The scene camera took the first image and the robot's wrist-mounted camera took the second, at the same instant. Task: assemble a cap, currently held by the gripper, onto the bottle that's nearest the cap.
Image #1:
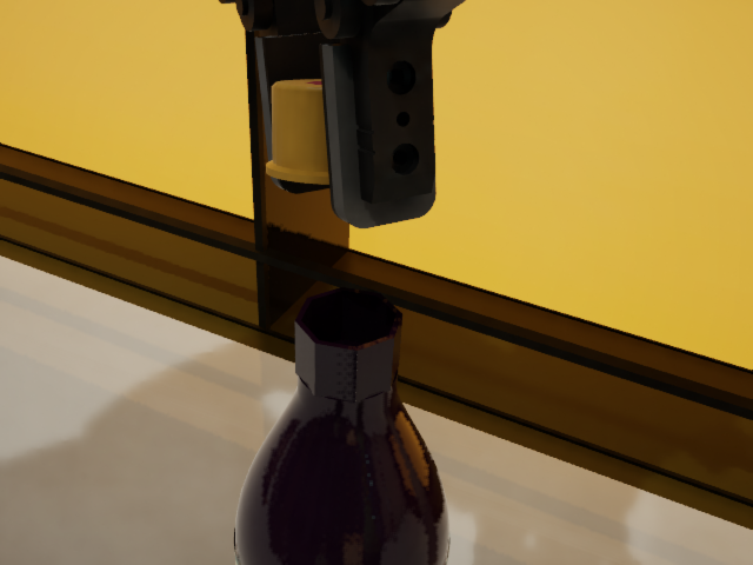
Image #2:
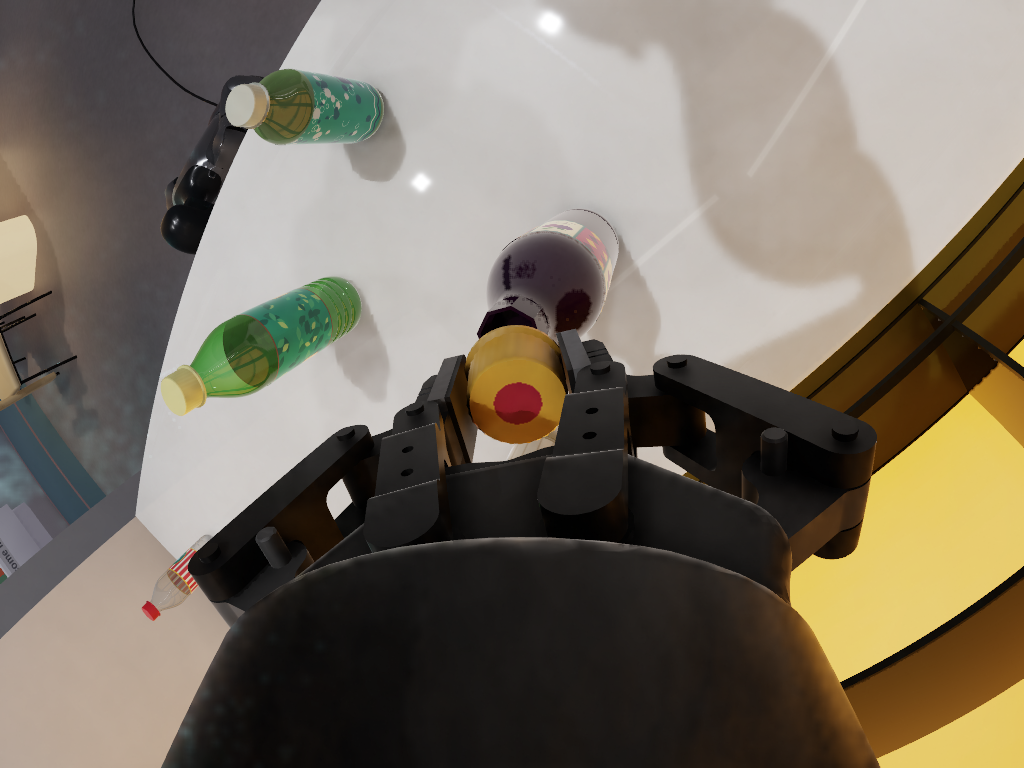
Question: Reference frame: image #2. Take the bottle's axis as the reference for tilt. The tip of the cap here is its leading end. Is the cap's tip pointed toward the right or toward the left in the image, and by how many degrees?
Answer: Toward the left, 17°
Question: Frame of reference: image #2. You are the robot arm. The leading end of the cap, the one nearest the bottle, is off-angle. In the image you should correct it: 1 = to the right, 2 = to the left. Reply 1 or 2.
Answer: 1
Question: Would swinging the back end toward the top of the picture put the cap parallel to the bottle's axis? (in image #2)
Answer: yes
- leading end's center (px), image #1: [338, 172]
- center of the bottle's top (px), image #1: [349, 316]
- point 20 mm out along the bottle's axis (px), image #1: [351, 246]
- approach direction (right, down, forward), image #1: [-0.04, 0.83, 0.56]
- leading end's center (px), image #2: [515, 372]
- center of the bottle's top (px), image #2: [508, 338]
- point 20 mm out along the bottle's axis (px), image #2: [493, 357]
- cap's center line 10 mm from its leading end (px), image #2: [516, 387]
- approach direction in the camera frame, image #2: [0.26, -0.41, 0.87]
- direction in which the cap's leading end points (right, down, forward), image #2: [-0.03, -0.47, 0.88]
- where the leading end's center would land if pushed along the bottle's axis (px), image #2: [537, 338]
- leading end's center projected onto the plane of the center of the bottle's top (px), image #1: [336, 290]
